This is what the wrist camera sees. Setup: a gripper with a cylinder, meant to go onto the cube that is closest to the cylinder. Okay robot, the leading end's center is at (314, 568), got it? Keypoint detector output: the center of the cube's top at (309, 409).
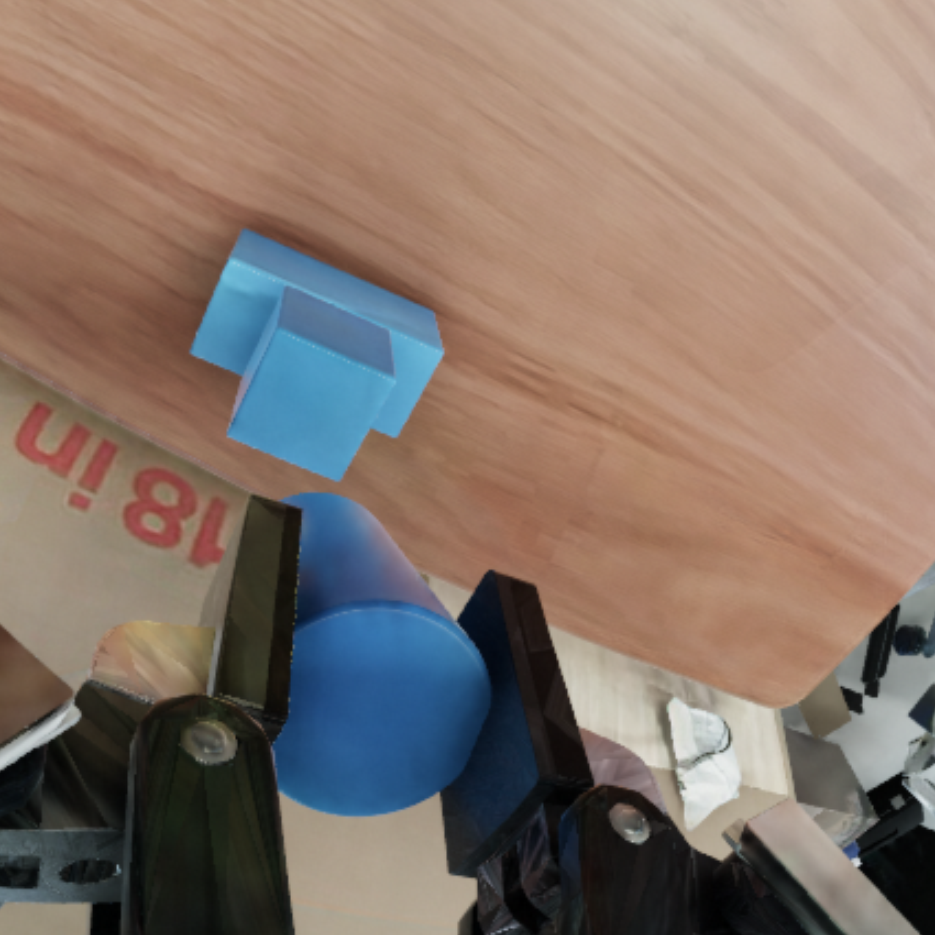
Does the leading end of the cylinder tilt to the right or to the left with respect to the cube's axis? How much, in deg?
left, 6°

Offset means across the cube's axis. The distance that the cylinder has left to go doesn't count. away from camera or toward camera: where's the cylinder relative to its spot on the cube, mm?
away from camera, 11.8 mm

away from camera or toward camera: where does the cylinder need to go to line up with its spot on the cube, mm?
toward camera, 11.8 mm

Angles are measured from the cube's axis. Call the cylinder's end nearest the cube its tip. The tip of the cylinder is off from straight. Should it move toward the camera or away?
toward

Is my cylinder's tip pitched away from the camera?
Yes.

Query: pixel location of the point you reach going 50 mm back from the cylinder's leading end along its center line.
(356, 679)

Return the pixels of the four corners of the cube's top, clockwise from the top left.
(276, 326), (398, 380), (339, 484), (224, 437)

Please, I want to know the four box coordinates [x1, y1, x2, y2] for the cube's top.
[224, 326, 398, 484]

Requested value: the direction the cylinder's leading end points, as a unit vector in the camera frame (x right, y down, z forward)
[-0.18, 0.02, 0.98]

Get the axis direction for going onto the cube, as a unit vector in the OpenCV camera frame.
[-0.03, -0.36, 0.93]

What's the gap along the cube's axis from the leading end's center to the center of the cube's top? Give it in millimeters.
40.6 mm

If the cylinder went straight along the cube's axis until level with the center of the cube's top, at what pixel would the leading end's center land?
(321, 456)

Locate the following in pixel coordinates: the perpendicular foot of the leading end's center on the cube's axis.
(299, 516)

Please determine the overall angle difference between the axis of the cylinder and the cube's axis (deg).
24°
